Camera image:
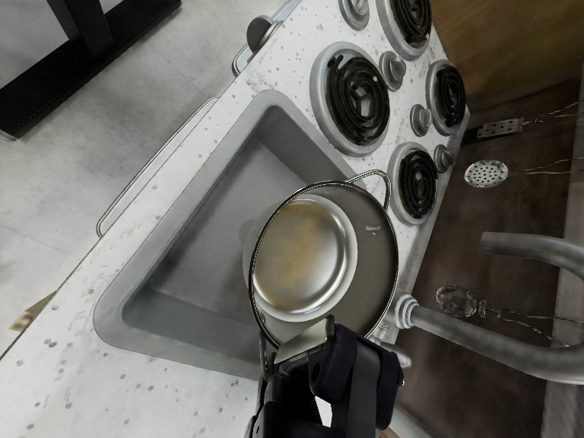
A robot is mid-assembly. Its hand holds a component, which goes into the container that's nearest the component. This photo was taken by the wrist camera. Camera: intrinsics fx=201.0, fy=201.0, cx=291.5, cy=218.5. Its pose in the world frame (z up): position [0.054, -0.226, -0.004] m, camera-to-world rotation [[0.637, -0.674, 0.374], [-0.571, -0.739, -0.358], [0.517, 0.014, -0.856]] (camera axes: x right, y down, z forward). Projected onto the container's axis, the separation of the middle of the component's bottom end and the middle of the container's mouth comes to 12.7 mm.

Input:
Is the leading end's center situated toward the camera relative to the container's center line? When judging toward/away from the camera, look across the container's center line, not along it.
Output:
no

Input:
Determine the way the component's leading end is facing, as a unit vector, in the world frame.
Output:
[0.10, -0.08, -0.99]

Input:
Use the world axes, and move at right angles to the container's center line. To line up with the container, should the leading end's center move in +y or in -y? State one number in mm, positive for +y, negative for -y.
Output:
24

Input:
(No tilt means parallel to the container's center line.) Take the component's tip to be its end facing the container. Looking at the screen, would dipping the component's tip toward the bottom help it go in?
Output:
Yes

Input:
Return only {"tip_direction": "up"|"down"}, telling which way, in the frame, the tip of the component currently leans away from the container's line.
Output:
{"tip_direction": "up"}

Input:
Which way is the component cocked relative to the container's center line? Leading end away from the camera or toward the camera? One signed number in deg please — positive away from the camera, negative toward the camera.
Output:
6.9

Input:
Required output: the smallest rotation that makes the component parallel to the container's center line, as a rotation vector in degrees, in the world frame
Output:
[5, 6, 0]

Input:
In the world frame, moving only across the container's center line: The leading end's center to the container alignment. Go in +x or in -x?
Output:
-x

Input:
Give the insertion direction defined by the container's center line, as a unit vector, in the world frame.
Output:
[0.00, 0.00, -1.00]

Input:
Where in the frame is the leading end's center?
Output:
(300, 254)

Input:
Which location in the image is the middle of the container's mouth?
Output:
(278, 238)

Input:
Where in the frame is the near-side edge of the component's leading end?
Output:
(250, 242)

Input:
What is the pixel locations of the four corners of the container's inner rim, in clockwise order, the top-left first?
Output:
(274, 98), (363, 194), (281, 371), (110, 323)

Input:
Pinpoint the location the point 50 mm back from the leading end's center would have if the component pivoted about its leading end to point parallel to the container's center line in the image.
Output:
(335, 265)

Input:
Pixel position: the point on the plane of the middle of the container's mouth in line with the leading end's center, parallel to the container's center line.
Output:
(293, 252)
